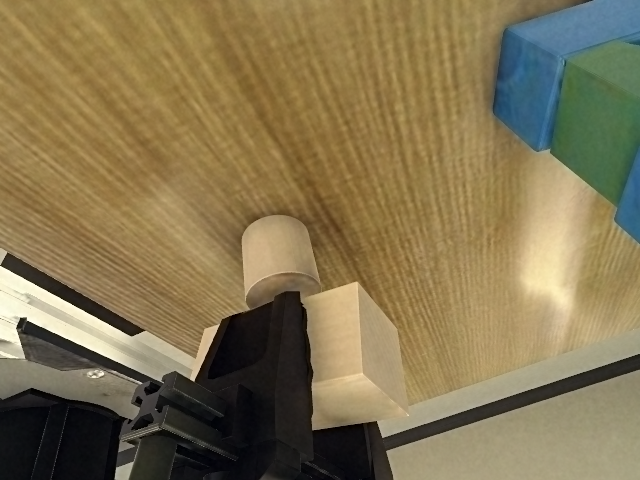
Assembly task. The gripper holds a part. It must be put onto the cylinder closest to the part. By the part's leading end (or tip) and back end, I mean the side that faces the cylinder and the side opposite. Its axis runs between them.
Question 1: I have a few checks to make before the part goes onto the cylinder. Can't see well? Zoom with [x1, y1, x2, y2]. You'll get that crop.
[160, 150, 460, 450]
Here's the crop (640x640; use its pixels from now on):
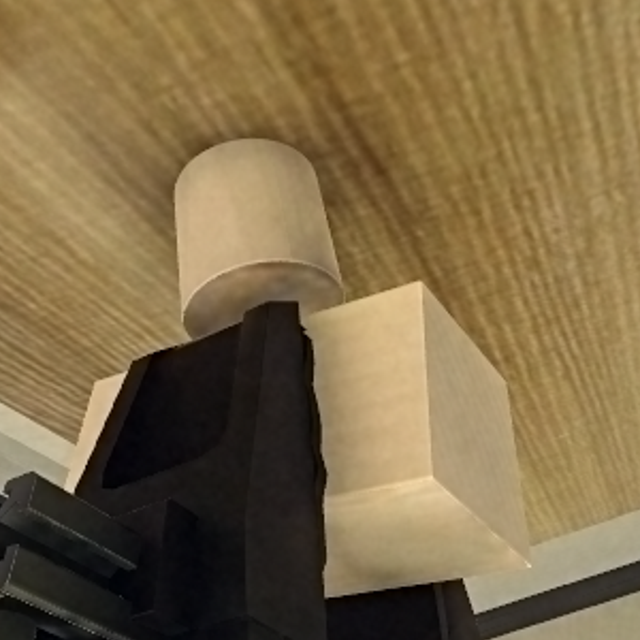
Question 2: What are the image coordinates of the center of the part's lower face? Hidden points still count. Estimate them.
(295, 380)
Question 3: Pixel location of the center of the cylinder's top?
(265, 314)
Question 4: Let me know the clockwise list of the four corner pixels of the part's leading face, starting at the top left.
(94, 380), (426, 276), (507, 380), (201, 455)
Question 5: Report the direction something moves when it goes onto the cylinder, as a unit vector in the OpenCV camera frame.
[-0.19, -0.71, 0.68]
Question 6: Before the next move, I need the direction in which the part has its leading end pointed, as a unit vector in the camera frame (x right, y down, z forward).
[0.05, -0.71, 0.71]
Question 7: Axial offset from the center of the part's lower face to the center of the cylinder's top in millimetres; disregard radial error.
14.0 mm
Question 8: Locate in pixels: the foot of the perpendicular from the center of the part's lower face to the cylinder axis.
(276, 383)
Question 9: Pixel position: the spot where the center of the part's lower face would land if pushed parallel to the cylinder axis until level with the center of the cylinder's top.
(283, 311)
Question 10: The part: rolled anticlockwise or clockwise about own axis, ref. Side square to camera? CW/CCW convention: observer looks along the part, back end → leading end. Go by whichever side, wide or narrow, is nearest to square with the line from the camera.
Anticlockwise
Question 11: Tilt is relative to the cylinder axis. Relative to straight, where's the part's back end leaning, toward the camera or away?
It's leaning toward the camera.
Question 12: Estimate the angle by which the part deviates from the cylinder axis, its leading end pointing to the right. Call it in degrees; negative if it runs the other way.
14
